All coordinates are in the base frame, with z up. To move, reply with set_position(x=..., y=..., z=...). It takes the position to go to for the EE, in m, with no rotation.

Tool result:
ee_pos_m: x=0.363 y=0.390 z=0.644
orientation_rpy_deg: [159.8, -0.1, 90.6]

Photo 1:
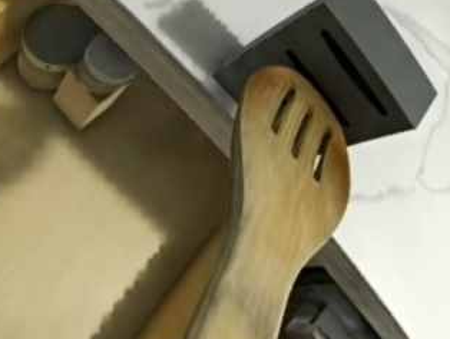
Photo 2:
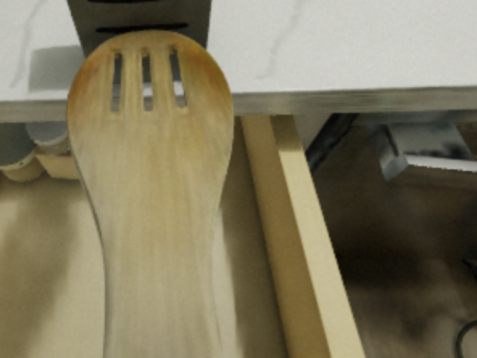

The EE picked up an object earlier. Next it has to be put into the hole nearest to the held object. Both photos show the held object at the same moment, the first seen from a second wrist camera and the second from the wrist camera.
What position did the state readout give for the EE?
x=0.363 y=0.390 z=0.644
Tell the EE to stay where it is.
set_position(x=0.363, y=0.390, z=0.644)
